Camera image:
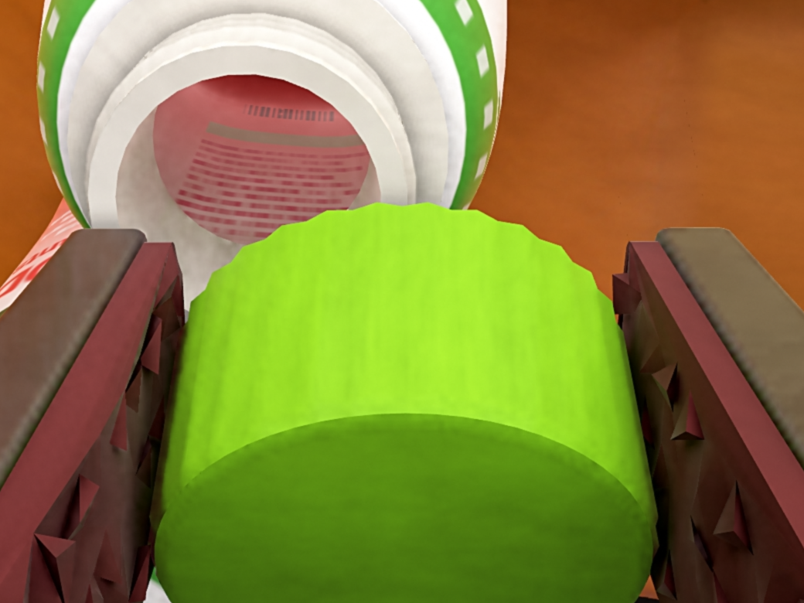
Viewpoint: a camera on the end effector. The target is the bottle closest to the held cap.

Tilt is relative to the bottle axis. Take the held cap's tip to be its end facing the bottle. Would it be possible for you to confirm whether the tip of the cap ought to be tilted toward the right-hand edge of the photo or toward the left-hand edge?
It ought to be tilted toward the left-hand edge.

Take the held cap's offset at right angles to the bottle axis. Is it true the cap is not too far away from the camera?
No

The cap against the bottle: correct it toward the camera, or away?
toward the camera

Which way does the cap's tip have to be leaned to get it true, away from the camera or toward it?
Away

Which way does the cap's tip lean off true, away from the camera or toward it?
Toward

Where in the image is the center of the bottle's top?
(249, 207)

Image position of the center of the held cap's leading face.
(400, 377)

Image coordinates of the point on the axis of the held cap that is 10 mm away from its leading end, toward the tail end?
(401, 492)

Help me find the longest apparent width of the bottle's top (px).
325

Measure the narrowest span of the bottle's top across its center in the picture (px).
301

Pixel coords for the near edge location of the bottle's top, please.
(245, 43)

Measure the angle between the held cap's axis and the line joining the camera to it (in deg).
47

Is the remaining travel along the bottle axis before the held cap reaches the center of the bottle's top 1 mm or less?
No

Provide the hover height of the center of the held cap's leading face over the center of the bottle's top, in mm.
12.5

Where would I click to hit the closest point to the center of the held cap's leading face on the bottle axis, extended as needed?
(237, 264)

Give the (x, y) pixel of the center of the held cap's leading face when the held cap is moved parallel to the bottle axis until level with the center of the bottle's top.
(390, 308)

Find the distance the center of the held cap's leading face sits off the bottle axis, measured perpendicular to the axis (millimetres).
14.1
